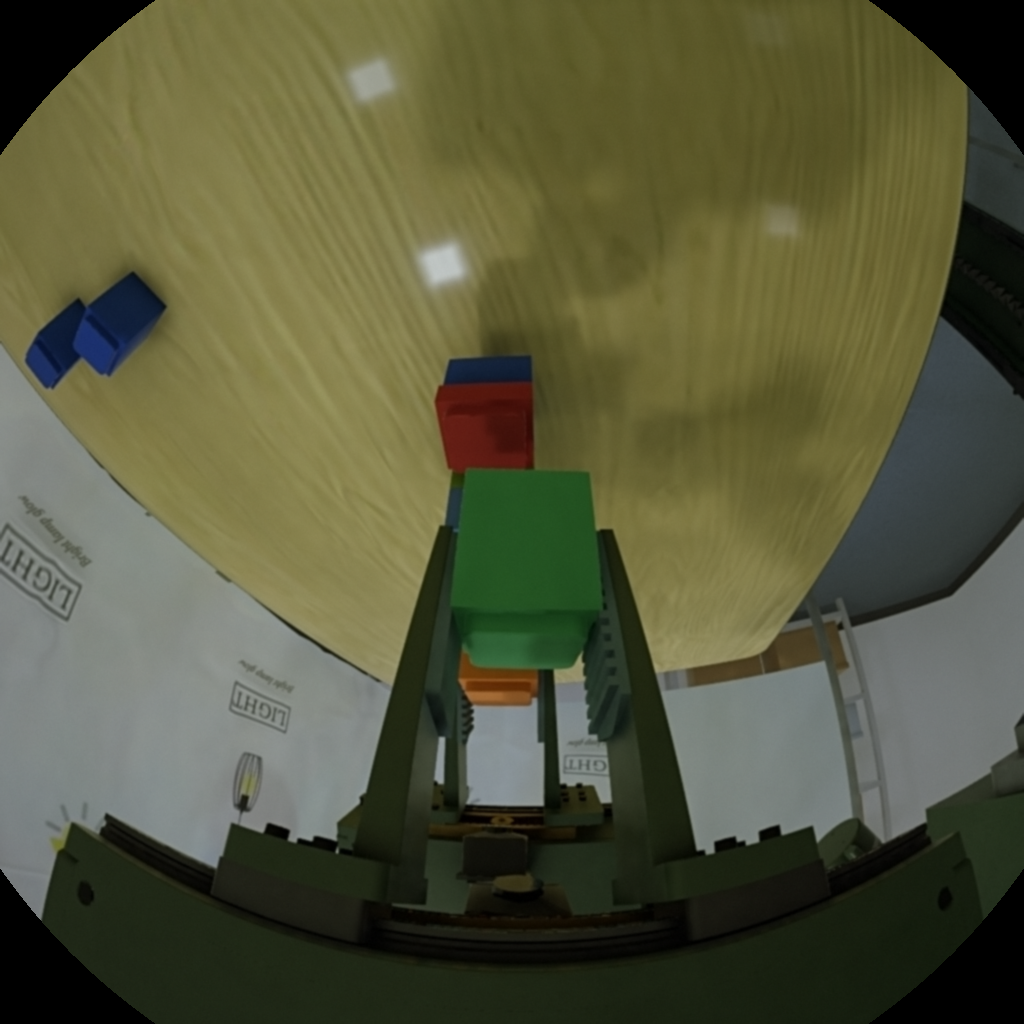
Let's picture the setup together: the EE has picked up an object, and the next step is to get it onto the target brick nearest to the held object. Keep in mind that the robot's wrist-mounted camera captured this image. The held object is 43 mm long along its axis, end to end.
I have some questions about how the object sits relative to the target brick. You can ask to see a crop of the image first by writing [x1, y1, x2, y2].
[310, 300, 720, 710]
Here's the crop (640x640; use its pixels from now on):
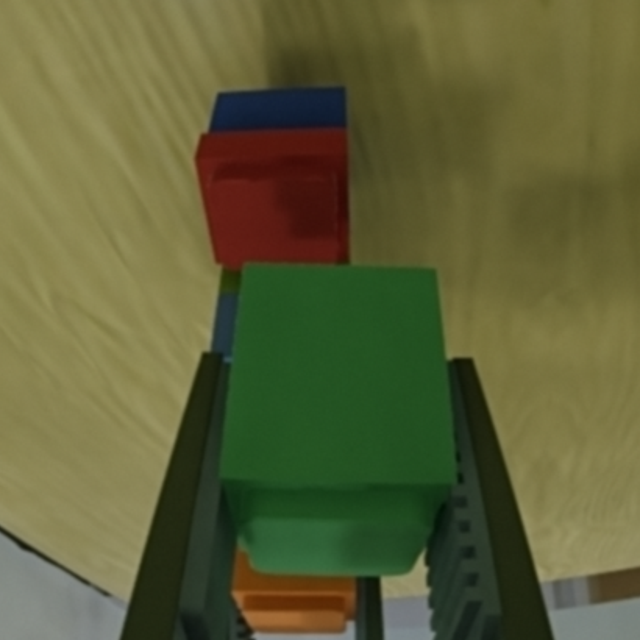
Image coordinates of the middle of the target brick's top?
(274, 228)
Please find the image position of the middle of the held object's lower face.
(337, 322)
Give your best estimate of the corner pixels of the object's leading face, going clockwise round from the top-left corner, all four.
(243, 261), (436, 267), (413, 372), (255, 368)
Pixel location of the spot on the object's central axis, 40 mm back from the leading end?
(334, 532)
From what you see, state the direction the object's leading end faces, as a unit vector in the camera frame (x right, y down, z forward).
[0.03, -0.80, 0.59]
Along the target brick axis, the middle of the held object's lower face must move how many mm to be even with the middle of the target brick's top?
28.9 mm
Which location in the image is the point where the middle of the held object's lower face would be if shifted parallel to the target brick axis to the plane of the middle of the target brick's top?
(337, 216)
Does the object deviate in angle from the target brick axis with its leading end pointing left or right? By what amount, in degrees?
0 deg
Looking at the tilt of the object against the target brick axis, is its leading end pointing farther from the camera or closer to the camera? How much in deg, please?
closer, 2 deg
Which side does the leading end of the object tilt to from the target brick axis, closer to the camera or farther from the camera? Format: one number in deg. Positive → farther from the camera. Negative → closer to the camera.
-2
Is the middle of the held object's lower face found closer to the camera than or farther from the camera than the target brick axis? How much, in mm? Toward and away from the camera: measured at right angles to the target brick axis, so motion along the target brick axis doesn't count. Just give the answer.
closer, 4.1 mm
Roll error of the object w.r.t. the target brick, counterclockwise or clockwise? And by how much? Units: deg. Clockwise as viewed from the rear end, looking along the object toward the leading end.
clockwise, 3 deg
